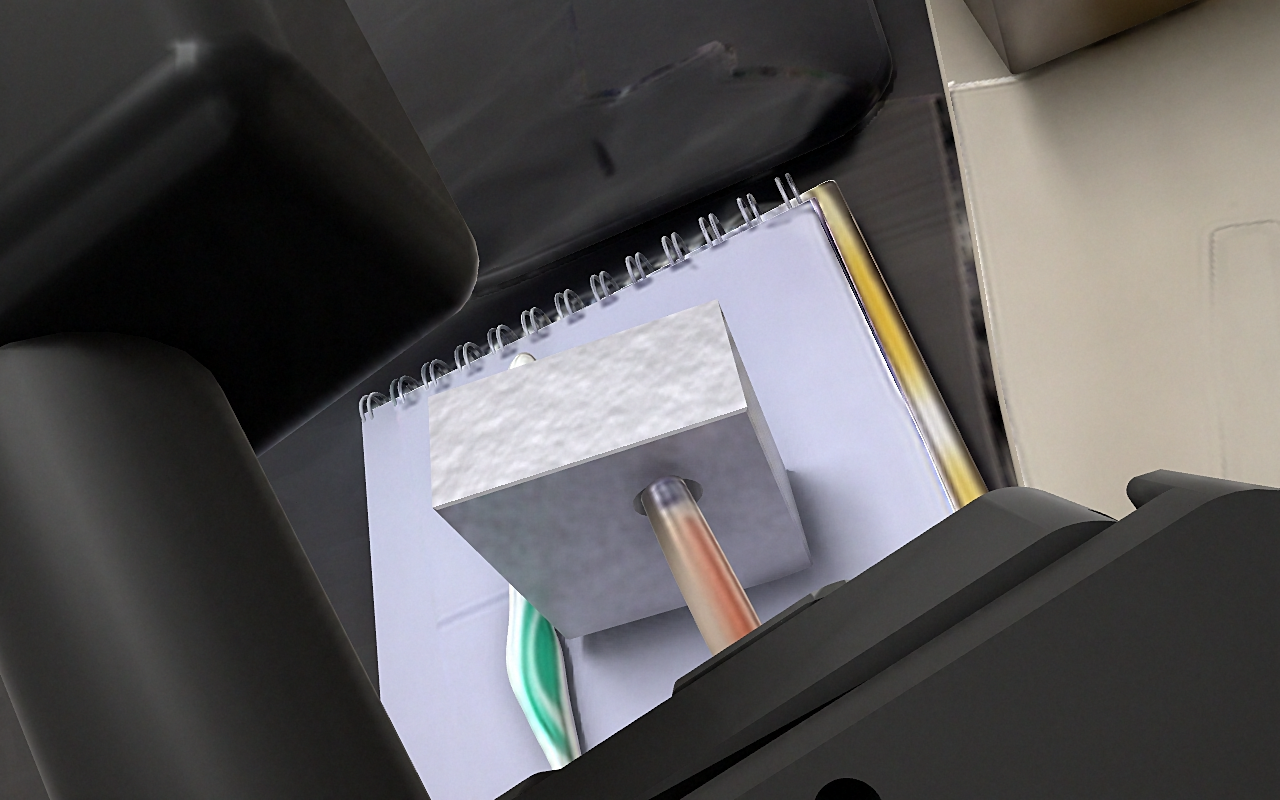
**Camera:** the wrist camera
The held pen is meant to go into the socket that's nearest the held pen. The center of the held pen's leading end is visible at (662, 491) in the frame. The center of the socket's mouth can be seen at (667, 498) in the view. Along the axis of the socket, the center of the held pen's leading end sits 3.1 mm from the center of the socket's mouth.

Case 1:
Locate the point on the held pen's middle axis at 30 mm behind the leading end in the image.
(723, 610)

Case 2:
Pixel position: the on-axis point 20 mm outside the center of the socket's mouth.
(685, 585)

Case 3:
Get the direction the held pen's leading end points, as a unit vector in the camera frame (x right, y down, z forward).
[-0.34, -0.64, 0.69]

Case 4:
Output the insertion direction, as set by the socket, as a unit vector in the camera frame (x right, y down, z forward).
[-0.15, -0.78, 0.60]

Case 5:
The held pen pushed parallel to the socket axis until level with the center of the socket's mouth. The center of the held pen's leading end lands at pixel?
(659, 478)

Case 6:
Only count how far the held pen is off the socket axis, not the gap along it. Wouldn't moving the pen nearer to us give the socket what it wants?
No

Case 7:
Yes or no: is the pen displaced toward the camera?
Yes

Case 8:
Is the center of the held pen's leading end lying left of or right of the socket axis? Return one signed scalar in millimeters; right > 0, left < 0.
-0.8

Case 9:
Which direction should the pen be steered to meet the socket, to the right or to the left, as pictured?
It should be steered to the right.

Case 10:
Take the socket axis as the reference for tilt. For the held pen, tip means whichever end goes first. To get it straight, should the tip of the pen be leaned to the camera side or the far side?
Lean it 7° to the camera side.

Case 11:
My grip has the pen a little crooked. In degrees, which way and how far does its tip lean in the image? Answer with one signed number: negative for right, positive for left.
12°

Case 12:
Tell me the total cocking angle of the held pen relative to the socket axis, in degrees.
14°
